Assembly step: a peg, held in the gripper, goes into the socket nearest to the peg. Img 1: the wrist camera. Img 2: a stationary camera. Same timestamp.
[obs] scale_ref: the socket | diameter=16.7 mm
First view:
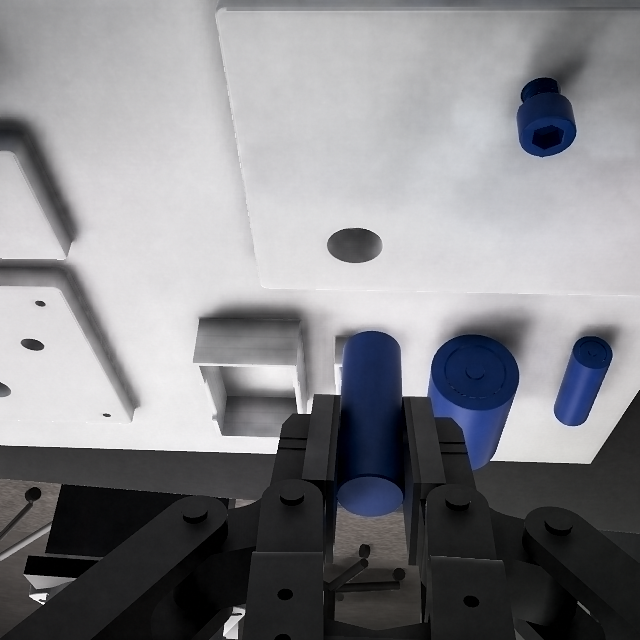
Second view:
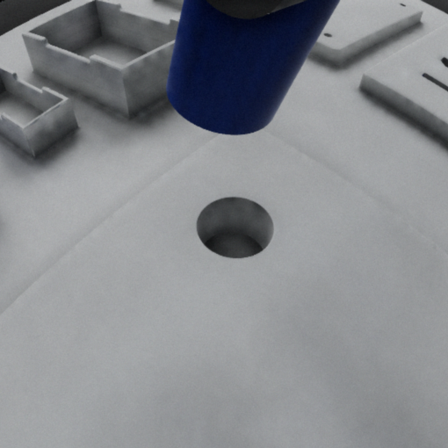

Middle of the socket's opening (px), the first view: x=355, y=246
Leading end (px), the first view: x=371, y=351
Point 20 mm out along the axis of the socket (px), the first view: x=353, y=300
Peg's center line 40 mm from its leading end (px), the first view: x=370, y=465
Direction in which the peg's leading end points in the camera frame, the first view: [0.06, -0.65, 0.76]
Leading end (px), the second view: x=221, y=95
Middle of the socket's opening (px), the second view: x=235, y=225
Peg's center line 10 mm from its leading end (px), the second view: x=240, y=44
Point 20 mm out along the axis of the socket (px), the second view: x=241, y=159
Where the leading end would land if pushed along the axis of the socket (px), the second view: x=217, y=239
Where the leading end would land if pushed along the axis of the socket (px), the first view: x=373, y=247
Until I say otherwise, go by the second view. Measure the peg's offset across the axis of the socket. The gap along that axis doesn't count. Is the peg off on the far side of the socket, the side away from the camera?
No
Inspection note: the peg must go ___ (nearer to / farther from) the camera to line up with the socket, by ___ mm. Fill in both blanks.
Farther from, 4.1 mm
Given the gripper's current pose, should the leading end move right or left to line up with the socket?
Right
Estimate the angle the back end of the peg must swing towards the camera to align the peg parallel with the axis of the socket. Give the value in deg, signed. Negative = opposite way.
-10
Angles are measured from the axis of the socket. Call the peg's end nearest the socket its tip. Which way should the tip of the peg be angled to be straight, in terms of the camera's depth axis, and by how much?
Toward the camera, 10°
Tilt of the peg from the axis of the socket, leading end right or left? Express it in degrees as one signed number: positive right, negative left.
-13
